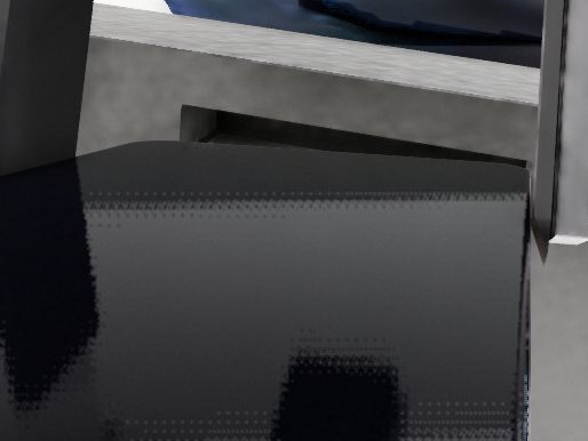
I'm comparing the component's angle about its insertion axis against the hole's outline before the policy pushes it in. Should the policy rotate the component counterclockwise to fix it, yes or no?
No.
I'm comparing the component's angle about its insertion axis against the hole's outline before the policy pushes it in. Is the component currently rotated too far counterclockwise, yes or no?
Yes.
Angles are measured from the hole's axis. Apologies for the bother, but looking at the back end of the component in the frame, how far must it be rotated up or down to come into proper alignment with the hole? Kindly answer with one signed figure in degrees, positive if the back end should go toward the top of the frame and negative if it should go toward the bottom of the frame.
-9°
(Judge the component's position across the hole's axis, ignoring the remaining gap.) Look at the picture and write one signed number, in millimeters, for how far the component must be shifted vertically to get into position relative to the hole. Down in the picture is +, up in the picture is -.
+2.0 mm
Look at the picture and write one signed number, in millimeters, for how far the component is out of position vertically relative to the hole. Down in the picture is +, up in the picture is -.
-2.0 mm
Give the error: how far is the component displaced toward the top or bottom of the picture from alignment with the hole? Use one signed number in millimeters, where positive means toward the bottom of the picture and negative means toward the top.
-2.0 mm
